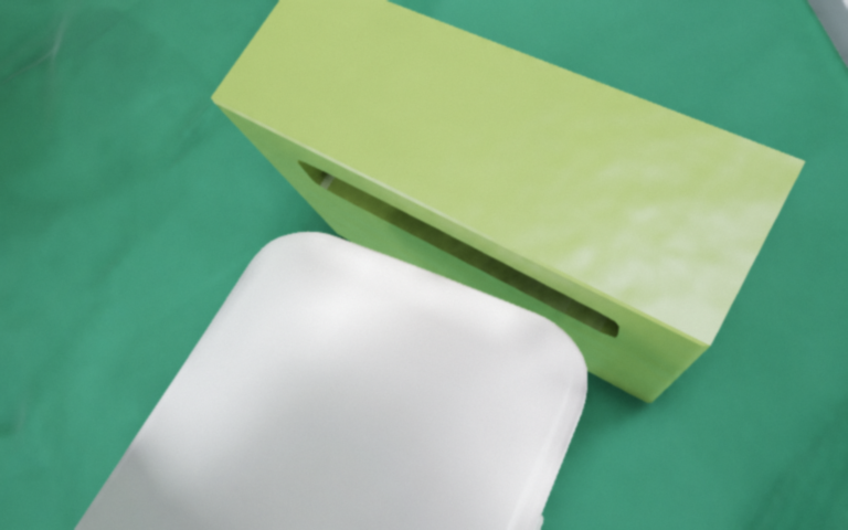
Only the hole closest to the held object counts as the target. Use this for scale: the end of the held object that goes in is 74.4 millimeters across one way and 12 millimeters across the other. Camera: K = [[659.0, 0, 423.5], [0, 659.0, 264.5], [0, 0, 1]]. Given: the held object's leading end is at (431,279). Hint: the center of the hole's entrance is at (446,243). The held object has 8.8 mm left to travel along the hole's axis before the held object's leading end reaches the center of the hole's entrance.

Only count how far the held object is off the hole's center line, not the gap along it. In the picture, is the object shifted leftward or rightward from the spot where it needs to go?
It's shifted rightward.

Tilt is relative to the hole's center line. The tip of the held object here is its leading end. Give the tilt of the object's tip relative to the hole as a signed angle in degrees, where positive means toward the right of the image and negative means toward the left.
-3°

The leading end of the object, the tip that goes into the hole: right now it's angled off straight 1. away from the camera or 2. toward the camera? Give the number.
1

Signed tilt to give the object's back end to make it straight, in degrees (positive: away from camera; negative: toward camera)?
+12°

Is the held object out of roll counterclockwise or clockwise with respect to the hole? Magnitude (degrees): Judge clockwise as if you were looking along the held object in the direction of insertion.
Counterclockwise, 2°

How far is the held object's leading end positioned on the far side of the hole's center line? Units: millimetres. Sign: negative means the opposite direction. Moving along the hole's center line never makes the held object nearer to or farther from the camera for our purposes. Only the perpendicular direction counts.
-3
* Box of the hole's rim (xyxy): [298, 163, 618, 336]
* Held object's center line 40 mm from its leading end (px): (336,459)
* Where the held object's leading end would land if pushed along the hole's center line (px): (453,243)
